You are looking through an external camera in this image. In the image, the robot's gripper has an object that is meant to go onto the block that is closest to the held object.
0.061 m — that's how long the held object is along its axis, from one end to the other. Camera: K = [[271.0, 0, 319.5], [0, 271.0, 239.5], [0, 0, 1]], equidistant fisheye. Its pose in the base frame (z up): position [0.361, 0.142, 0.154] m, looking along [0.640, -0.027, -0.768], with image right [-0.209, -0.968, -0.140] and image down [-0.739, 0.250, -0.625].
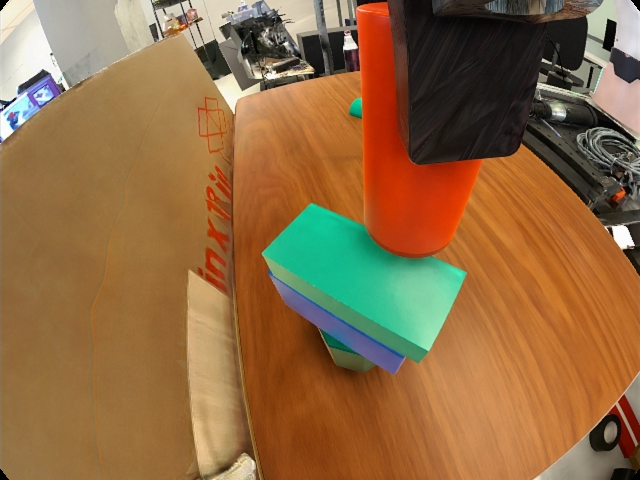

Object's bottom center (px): (409, 219)
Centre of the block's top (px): (360, 263)
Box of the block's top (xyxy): [260, 202, 467, 352]
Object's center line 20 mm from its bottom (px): (418, 170)
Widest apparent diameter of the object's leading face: 92 px
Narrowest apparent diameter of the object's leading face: 71 px
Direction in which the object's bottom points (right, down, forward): [0.12, 0.58, 0.80]
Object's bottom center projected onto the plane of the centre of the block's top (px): (407, 231)
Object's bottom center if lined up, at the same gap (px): (360, 251)
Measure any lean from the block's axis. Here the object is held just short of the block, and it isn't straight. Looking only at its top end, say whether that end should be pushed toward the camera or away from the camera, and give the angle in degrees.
Away from the camera, 2.9°
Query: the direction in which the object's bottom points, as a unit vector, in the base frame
[0.06, 0.00, -1.00]
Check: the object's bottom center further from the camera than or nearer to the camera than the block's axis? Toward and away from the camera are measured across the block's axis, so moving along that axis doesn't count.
Further
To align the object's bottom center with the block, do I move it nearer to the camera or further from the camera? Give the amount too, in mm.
Nearer, 14.2 mm
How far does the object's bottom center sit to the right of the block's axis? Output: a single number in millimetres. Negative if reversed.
14.2
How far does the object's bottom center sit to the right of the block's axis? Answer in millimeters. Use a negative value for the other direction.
14.2
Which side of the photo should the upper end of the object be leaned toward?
The left.
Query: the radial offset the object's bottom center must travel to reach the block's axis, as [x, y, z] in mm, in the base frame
[-7.0, 18.8, 0.0]
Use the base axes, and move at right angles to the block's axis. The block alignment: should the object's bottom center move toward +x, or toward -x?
-x
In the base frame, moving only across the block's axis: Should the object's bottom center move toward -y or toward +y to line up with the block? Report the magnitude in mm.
+y, 18.8 mm
